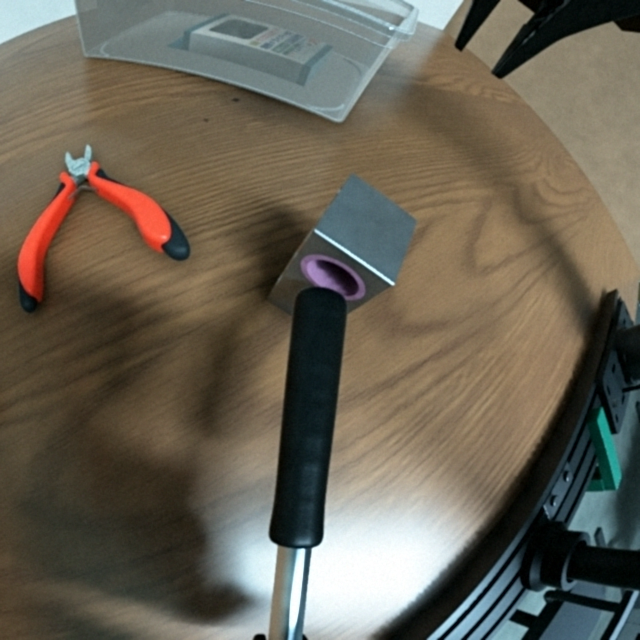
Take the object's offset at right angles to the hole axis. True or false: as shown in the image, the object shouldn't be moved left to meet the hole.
True
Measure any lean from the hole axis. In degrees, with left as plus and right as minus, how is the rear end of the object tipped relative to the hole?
-18°
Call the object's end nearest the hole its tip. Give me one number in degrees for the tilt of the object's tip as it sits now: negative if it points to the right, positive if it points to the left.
+18°
